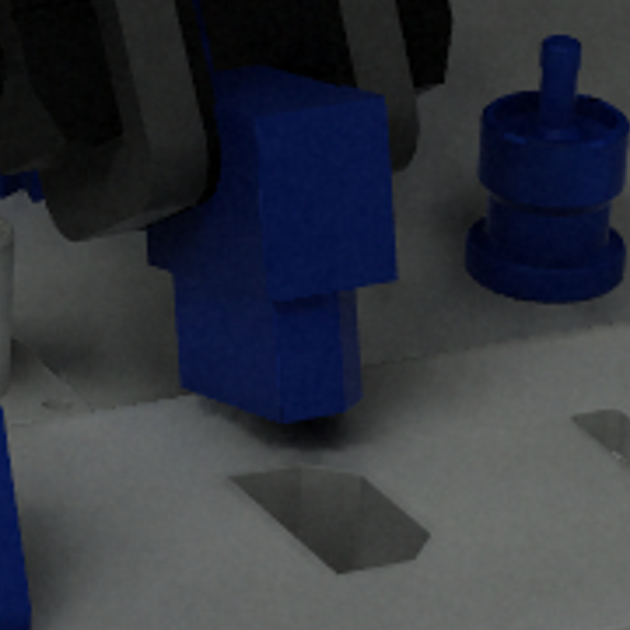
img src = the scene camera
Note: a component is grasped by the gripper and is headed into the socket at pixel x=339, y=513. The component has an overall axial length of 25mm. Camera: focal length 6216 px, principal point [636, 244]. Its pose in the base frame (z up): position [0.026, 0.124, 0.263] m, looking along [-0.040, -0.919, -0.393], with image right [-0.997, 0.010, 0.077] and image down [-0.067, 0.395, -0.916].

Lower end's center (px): [280, 396]
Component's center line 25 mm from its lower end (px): [259, 94]
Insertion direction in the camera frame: [-0.08, 0.92, 0.39]
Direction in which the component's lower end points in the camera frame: [0.06, 0.98, 0.20]
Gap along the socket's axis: 2.6 mm
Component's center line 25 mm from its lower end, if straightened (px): [297, 112]
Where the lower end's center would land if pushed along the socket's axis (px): [278, 424]
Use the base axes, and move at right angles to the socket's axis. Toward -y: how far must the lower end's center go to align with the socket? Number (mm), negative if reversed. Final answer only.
-15.8
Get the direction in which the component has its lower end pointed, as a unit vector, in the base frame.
[-0.13, 0.20, -0.97]
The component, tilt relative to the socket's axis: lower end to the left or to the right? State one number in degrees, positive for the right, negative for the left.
7
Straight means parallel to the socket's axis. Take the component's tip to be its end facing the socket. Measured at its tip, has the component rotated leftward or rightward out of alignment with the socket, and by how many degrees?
Rightward, 7°
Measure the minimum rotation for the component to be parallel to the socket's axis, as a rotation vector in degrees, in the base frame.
[-12, -7, 0]
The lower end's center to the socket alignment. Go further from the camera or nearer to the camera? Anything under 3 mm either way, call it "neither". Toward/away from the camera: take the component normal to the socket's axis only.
Nearer
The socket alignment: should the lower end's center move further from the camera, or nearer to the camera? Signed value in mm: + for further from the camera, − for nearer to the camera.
-15.8
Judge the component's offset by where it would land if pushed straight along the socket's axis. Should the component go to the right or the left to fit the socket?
It should go to the right.
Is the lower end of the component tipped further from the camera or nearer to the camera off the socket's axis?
Nearer
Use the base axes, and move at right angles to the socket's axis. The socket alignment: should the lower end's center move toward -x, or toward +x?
-x
